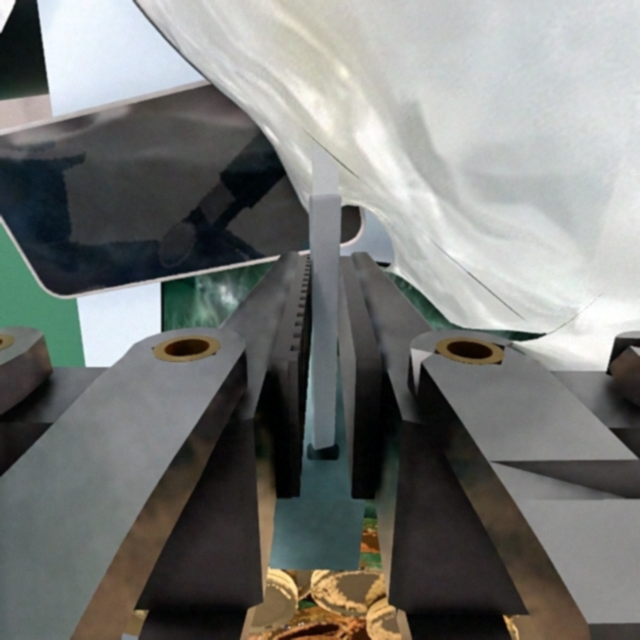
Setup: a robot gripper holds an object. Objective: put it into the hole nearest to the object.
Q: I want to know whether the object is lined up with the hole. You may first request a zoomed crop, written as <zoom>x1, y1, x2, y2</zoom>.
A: <zoom>270, 360, 400, 490</zoom>
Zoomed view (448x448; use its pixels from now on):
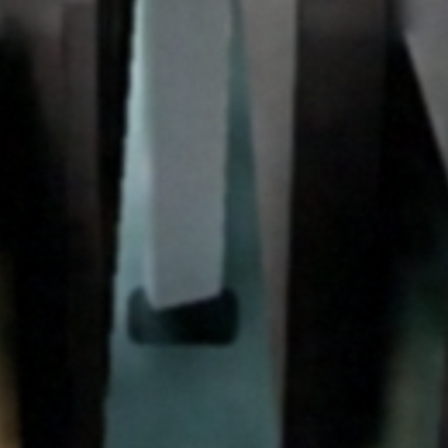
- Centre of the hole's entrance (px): [183, 315]
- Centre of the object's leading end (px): [182, 292]
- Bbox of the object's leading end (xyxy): [144, 272, 221, 312]
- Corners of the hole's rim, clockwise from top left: [128, 285], [238, 287], [240, 346], [125, 344]
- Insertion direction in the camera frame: [-0.01, 0.85, 0.52]
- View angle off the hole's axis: 42 deg
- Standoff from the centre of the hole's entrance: 3.3 mm
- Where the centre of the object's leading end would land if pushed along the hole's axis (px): [182, 315]
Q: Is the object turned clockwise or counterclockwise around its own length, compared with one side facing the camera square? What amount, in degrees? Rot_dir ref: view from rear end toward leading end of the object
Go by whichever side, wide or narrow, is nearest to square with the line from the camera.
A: 18 deg counterclockwise
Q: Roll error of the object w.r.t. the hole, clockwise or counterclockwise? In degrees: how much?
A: 17 deg counterclockwise
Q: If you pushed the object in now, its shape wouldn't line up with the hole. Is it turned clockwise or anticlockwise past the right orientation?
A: It's turned anticlockwise past it.
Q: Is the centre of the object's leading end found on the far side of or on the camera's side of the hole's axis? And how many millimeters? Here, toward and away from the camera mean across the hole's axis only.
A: 0.1 mm to the camera's side
